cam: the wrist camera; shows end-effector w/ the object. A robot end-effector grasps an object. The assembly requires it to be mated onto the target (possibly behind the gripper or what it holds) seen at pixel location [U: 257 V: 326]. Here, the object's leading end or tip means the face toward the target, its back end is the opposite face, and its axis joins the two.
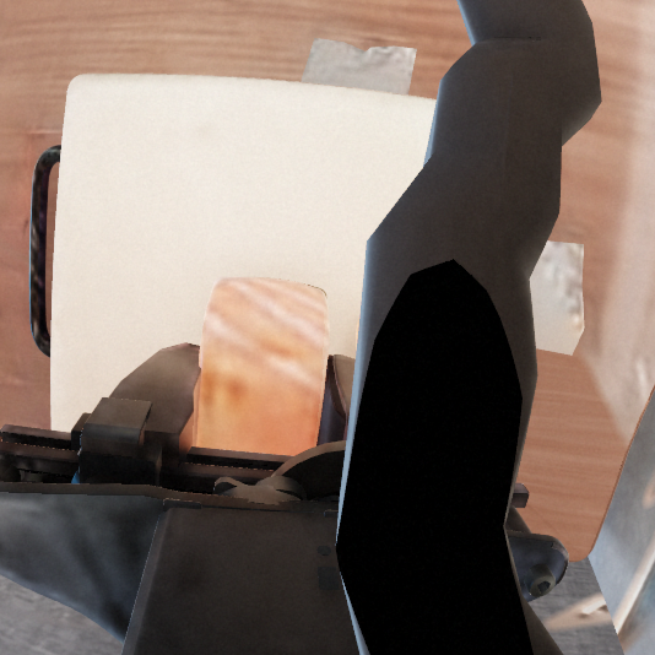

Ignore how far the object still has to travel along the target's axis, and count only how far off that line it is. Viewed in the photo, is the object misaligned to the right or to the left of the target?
Right

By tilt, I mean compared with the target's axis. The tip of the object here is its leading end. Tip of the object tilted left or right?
Left

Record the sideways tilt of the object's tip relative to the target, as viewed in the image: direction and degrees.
Left, 12.8°

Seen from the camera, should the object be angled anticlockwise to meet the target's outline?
No

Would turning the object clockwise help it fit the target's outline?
Yes.

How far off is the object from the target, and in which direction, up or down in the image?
6.9 mm down

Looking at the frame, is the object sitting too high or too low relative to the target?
Too low

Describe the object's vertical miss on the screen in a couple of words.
Too far down
